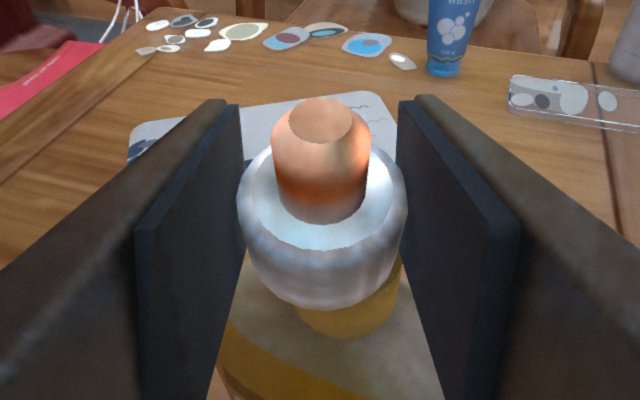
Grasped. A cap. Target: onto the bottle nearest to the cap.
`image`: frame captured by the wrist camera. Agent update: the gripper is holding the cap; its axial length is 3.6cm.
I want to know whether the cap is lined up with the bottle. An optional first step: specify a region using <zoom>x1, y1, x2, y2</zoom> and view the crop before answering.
<zoom>170, 0, 510, 340</zoom>
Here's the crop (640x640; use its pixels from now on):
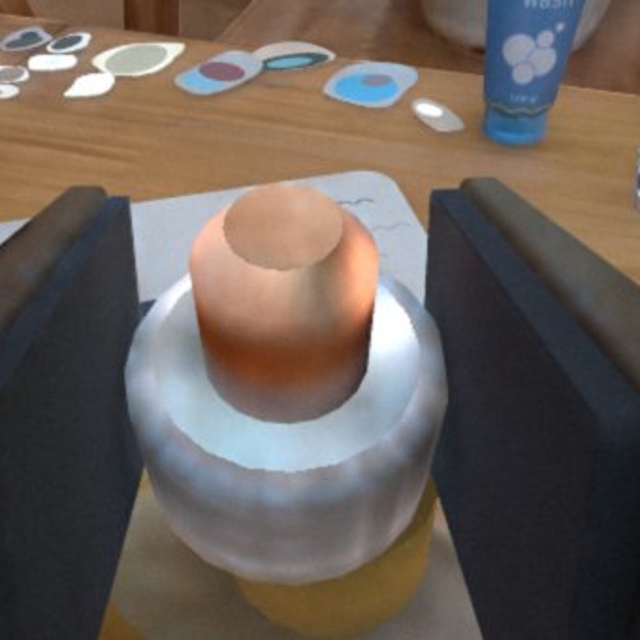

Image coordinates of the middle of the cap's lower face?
[288, 451]

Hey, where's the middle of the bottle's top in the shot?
[329, 472]

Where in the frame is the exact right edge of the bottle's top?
[439, 471]

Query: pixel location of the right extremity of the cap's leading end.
[428, 452]

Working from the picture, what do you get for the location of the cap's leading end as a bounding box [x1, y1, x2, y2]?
[151, 340, 427, 584]

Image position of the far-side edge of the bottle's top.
[327, 393]

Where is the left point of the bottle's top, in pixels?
[219, 472]

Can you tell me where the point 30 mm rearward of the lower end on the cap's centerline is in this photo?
[284, 276]

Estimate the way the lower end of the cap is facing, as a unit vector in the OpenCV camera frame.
[0.02, 0.56, 0.83]

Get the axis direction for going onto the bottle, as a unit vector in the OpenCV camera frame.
[0.03, 0.71, 0.71]

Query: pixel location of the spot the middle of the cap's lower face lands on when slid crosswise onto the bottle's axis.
[329, 450]

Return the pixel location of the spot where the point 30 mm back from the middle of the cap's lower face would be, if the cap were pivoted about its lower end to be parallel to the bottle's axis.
[281, 230]

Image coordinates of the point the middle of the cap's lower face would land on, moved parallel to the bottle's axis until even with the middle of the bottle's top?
[289, 473]

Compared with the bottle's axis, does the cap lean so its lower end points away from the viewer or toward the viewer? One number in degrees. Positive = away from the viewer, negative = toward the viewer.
11

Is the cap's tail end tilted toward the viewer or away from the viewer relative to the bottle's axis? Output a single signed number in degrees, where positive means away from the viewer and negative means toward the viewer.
-11
